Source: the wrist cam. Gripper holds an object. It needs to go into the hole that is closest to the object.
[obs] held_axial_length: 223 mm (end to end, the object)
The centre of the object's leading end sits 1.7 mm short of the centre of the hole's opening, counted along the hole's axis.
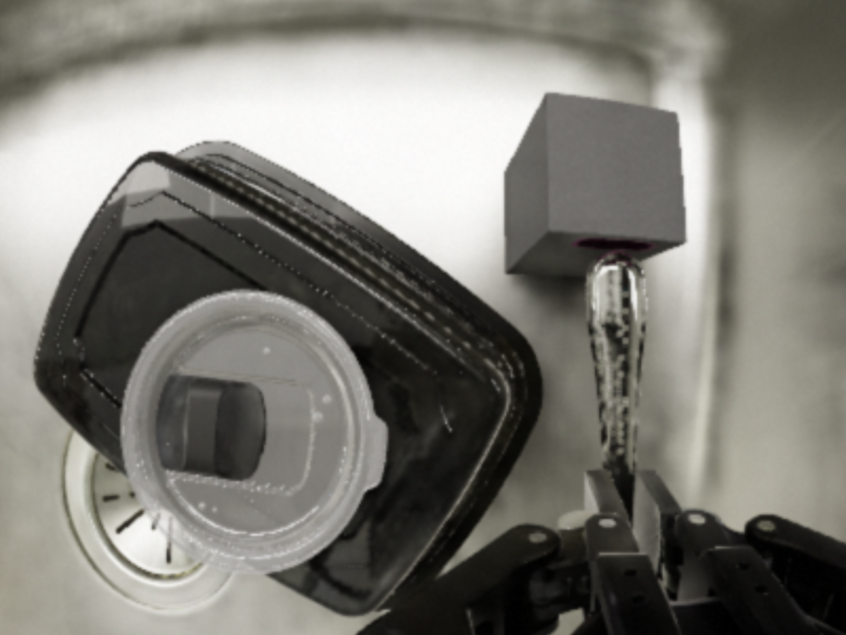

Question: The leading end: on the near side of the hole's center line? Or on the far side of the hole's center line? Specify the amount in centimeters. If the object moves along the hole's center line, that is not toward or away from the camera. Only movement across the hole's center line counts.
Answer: Unclear from this view: somewhere between 0.30 cm to the near side and 1.10 cm to the far side. A closer look or another angle would help.
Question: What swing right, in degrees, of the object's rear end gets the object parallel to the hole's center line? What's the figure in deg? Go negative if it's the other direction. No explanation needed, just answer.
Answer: -1
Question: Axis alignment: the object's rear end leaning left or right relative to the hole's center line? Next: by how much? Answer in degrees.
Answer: Right, 1 degree
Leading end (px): (615,252)
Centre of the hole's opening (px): (614,244)
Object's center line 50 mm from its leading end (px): (619,401)
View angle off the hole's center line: 77 degrees
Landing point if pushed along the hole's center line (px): (615,247)
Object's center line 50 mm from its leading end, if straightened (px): (617,401)
